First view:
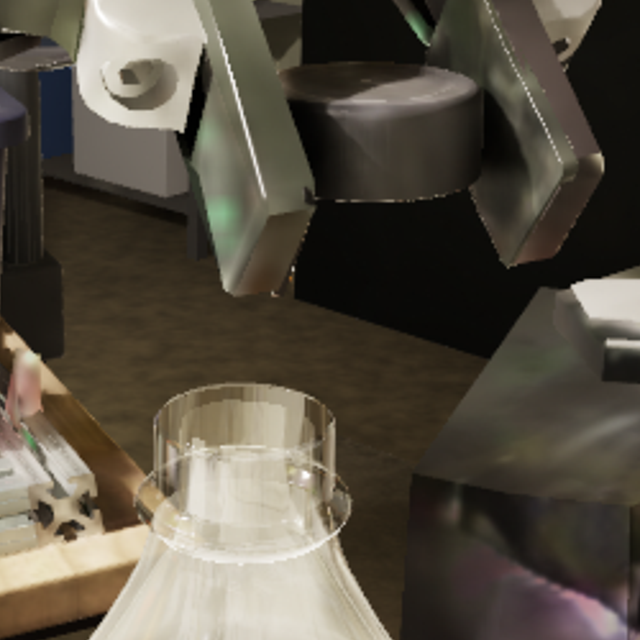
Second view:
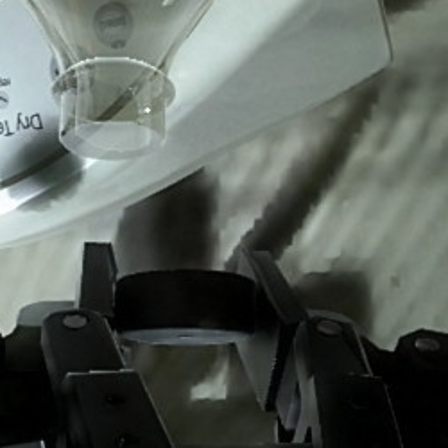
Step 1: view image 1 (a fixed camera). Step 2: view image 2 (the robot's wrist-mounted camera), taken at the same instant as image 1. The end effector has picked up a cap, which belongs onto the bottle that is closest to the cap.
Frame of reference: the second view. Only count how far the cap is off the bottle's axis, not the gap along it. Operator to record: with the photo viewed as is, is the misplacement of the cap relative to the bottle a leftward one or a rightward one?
Rightward

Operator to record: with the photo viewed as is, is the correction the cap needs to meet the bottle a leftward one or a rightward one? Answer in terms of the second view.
Leftward

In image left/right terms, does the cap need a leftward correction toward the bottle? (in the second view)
Yes

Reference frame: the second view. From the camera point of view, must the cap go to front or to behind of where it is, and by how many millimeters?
To front, 1.0 mm
